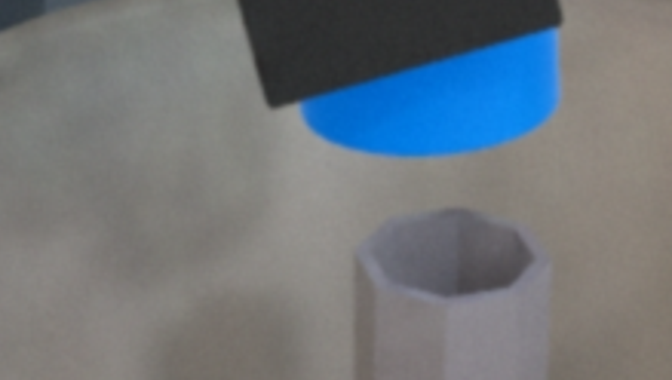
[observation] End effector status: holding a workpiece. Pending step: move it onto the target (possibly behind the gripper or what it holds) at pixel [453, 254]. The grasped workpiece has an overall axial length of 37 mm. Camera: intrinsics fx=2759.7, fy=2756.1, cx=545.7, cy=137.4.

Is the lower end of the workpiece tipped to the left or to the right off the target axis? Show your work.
Lower end at [430, 103]
10 mm back along its center line: [424, 2]
If it were straight, that would be at [431, 5]
The difference has a component of 7.8 px to the left
At about 11.0 px/mm, that's 7.8 / 11.0 = 0.7 mm
Its back end leans asin(0.7 / 10) = 4° that way, so its lower end points to the right
Answer: right
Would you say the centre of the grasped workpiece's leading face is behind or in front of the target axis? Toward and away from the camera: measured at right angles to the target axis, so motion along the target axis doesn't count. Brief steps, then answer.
Lower end at [430, 103], target at [453, 254]
Gap along the axis ≈ 17.4 mm
Pushed straight on, it lands at [428, 265]
Its miss has a component of 11.3 px toward the viewer
Scale that way ≈ 5.21 px/mm
Offset = 11.3 / 5.21 = 2.2 mm
Answer: in front
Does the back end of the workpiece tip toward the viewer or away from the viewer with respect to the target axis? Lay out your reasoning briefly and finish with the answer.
If it were straight, the workpiece would be seen about 63° from end-on
It's seen about 66° from end-on
Its back end leans 66 - 63 = 3° away from the viewer, so its lower end points toward the viewer
Answer: away
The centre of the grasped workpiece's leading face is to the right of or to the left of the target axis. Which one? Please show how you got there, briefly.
Lower end at [430, 103], target at [453, 254]
Gap along the axis ≈ 17.4 mm
Pushed straight on, it lands at [428, 265]
Its miss has a component of 24.6 px to the left
Scale that way ≈ 10.44 px/mm
Offset = 24.6 / 10.44 = 2.4 mm
Answer: left
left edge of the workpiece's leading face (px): [300, 109]
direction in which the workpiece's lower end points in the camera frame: [0.04, 0.91, 0.42]
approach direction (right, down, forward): [-0.03, 0.89, 0.46]
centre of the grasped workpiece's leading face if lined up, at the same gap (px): [456, 93]
